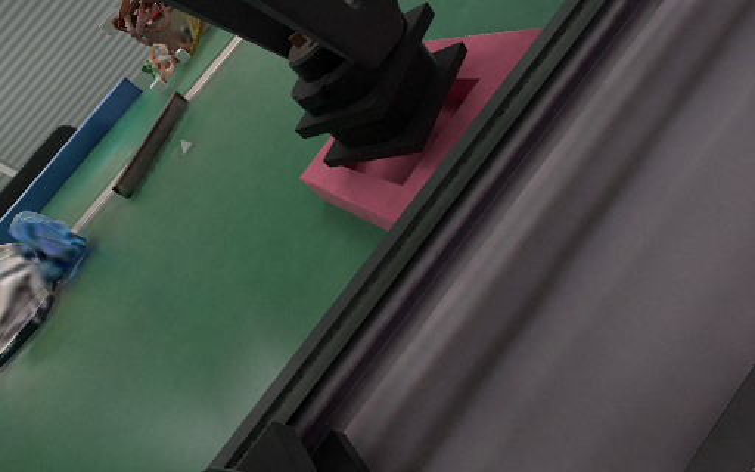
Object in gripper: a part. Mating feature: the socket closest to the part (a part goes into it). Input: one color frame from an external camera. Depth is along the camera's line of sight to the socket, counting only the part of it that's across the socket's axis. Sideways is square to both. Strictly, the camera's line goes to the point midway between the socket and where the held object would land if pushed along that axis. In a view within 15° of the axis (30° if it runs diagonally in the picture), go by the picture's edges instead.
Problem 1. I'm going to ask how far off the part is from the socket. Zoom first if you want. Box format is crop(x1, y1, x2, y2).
crop(310, 0, 600, 290)
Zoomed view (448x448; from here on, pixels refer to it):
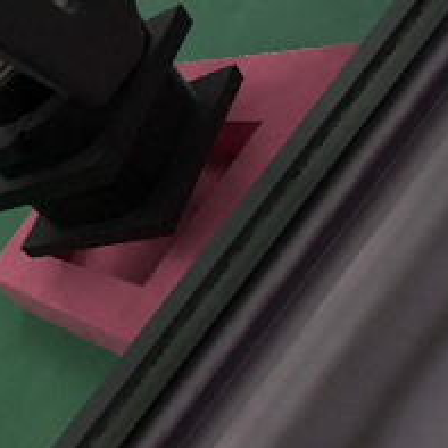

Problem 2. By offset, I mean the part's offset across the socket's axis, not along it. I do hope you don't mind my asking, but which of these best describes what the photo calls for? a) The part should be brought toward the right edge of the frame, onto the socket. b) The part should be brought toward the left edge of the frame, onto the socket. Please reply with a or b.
b

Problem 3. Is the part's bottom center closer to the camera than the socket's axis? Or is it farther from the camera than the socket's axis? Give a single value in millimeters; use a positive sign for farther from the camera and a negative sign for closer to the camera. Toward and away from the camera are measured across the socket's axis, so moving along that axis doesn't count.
-3

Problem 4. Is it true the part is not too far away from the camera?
Yes

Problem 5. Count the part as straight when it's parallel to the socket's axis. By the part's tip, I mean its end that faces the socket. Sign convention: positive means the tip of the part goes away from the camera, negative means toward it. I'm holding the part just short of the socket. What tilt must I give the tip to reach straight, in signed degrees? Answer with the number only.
2

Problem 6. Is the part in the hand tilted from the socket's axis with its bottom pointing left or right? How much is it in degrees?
1° right

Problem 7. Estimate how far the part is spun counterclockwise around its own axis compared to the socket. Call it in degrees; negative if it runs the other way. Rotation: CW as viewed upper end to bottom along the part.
17

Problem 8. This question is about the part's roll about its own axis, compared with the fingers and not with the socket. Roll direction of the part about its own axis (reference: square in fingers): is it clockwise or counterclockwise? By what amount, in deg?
18° counterclockwise

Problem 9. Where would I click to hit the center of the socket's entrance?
[135, 192]

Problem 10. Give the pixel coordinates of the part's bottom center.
[130, 174]

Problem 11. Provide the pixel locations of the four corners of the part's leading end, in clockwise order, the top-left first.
[99, 130], [245, 77], [173, 236], [30, 259]

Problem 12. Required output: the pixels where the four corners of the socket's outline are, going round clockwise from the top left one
[130, 121], [263, 120], [143, 287], [33, 250]

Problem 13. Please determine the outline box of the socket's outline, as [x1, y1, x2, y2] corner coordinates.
[33, 120, 263, 287]

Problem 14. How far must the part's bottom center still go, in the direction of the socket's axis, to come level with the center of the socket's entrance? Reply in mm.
6 mm

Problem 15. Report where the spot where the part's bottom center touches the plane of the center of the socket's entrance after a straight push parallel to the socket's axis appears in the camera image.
[146, 193]
